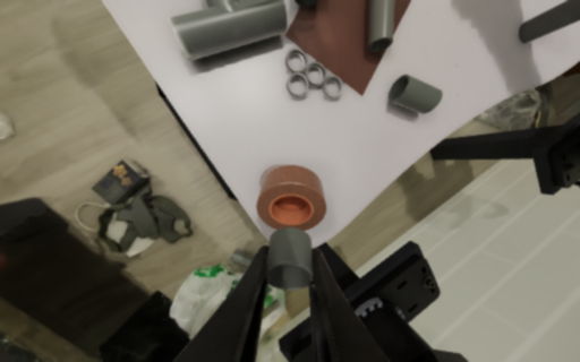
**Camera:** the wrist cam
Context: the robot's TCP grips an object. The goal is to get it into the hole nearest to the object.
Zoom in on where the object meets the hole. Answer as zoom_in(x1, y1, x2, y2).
zoom_in(200, 130, 360, 290)
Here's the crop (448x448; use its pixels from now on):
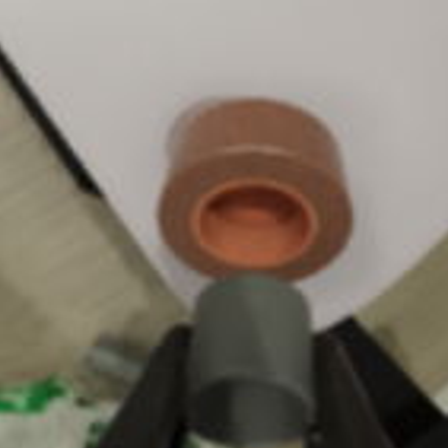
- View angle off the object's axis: 52°
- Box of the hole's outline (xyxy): [198, 184, 310, 263]
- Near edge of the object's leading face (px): [253, 272]
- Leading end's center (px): [252, 314]
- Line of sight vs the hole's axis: 46°
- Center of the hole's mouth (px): [254, 226]
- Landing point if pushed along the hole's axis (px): [255, 227]
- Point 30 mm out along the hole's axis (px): [250, 330]
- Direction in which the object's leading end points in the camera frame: [0.04, -0.53, 0.85]

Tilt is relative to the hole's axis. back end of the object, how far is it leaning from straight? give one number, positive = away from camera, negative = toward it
-4°

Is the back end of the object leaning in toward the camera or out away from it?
toward
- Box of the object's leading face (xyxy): [193, 272, 311, 350]
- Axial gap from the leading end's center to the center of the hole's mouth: 26.1 mm
